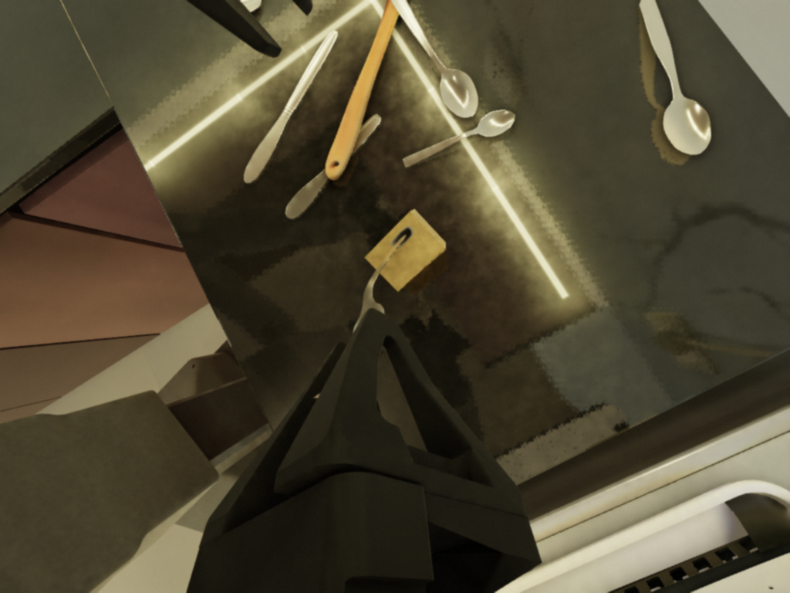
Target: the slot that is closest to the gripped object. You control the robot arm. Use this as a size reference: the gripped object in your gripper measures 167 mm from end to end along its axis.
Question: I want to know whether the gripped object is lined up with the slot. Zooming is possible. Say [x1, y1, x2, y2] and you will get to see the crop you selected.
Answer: [360, 190, 460, 290]
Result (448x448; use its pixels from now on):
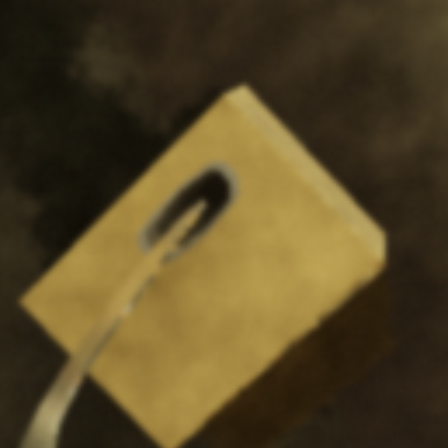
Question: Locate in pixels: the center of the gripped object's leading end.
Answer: (187, 215)
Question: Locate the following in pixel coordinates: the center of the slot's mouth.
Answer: (189, 213)
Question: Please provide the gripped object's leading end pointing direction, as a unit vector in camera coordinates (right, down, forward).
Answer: [0.18, -0.45, 0.87]
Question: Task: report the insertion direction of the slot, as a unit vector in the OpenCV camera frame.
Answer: [0.16, -0.30, 0.94]
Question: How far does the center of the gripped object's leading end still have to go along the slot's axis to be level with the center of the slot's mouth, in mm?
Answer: Hard to tell when looking along the axis: about 0 to 10 mm. A side view would help.
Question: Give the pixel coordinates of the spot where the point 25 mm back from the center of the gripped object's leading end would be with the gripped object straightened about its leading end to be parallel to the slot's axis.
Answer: (166, 236)
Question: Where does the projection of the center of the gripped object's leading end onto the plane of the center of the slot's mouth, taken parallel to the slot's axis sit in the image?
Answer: (188, 215)
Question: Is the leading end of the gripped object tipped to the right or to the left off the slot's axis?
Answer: Right
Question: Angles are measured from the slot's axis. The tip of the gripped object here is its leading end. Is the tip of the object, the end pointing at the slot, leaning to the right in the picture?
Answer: Yes
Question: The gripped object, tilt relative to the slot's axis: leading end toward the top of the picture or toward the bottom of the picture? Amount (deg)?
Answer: 9.3° up
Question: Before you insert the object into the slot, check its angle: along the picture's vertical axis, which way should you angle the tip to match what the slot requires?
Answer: Down
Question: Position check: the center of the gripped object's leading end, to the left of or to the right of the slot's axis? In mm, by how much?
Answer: 0.1 mm left
